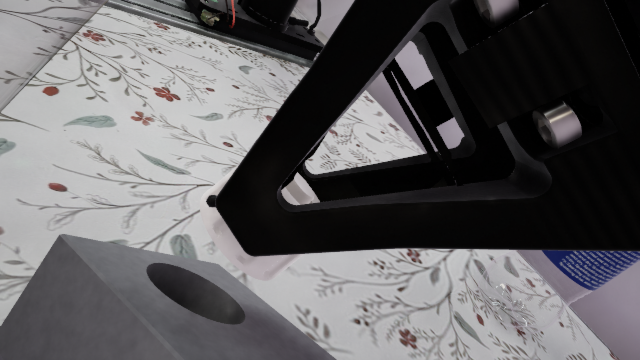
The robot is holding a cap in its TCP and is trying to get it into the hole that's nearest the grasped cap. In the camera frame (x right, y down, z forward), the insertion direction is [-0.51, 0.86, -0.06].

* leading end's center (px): (241, 234)
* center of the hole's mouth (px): (197, 292)
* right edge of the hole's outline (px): (245, 318)
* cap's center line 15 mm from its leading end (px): (284, 198)
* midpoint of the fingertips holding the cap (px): (255, 207)
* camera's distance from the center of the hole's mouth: 11.7 cm
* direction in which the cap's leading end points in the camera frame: [-0.76, 0.62, 0.21]
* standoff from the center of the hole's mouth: 19.5 mm
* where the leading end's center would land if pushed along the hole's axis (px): (201, 299)
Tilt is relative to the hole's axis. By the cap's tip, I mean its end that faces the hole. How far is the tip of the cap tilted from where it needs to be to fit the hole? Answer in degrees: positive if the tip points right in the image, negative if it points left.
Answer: -18°
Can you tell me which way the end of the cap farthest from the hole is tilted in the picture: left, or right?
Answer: Right
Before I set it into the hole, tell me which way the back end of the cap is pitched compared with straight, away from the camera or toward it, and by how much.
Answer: Toward the camera by 19°
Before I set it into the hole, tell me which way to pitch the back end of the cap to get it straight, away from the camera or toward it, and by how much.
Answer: Away from the camera by 19°
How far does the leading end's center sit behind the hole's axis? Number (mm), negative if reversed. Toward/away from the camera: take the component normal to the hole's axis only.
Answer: -4.0
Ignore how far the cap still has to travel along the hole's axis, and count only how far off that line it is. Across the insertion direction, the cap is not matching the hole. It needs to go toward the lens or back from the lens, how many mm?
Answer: Back from the lens, 4.0 mm.
